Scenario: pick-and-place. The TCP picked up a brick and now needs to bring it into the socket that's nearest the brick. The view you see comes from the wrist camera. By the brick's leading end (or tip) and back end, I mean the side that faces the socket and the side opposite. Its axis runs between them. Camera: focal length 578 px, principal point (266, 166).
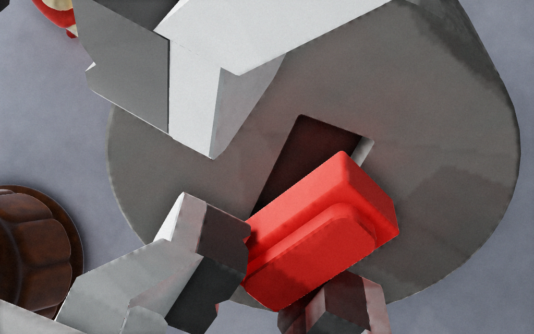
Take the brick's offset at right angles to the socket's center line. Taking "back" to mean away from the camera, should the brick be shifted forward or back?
forward
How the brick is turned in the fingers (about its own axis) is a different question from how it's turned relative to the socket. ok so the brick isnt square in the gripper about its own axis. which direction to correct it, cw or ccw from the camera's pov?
ccw
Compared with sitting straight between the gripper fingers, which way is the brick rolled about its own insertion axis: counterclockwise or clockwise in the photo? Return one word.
clockwise
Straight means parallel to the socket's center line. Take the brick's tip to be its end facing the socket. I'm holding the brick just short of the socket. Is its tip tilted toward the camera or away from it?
Away from the camera.
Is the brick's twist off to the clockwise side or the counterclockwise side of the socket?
clockwise
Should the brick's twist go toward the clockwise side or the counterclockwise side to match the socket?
counterclockwise
